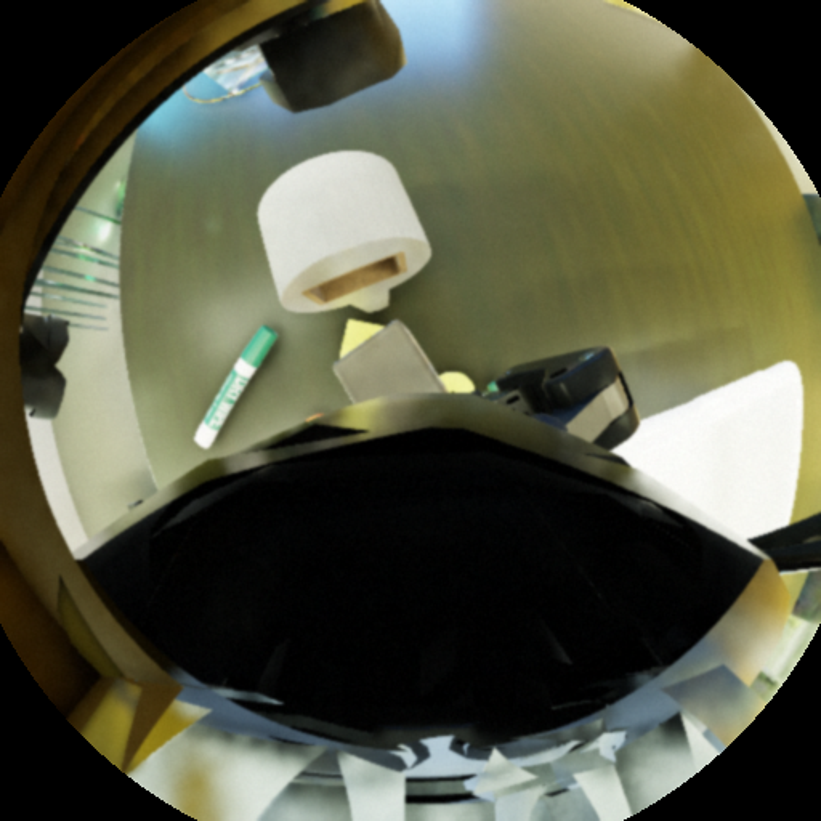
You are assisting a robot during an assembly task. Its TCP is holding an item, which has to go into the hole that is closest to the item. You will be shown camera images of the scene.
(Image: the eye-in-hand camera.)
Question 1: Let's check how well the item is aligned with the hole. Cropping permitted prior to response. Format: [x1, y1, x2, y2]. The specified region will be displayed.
[240, 250, 440, 450]
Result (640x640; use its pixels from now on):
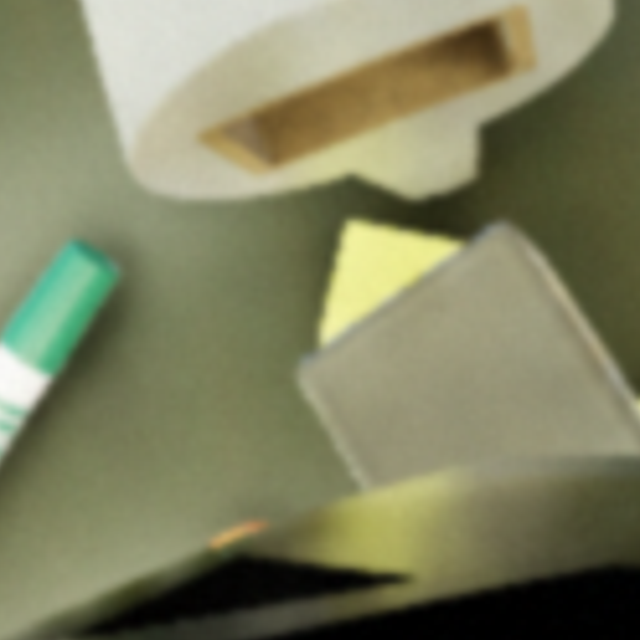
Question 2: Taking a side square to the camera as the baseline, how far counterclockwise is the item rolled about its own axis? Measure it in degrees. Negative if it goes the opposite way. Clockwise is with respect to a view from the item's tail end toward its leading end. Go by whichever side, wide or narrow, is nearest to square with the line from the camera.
10.5
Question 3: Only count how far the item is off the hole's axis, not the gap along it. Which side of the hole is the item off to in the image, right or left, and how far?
Left, 5.5 mm
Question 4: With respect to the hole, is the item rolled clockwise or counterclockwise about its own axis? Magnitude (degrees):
Counterclockwise, 5.9°
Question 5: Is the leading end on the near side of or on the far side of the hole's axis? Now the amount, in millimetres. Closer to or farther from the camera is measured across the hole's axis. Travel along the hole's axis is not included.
Unclear from this view: somewhere between 20.0 mm to the far side and 31.0 mm to the far side. I'd look again from closer, or from another side.
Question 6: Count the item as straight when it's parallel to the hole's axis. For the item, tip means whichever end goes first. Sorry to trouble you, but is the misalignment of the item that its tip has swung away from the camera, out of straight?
Yes
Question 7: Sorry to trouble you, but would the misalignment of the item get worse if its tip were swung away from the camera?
Yes
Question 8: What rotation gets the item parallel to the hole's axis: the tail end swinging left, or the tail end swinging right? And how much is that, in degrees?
Left, 11.7°
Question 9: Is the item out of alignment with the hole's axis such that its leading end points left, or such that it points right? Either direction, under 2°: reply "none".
Left
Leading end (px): (418, 303)
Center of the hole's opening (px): (376, 96)
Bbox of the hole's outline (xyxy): [217, 15, 517, 167]
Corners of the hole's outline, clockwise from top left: (217, 130), (504, 15), (517, 71), (272, 167)
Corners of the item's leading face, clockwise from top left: (289, 366), (502, 215), (535, 248), (348, 378)
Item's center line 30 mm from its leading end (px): (504, 439)
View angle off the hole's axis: 70.3°
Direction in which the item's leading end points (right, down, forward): [-0.53, -0.85, 0.06]
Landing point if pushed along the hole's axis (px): (361, 146)
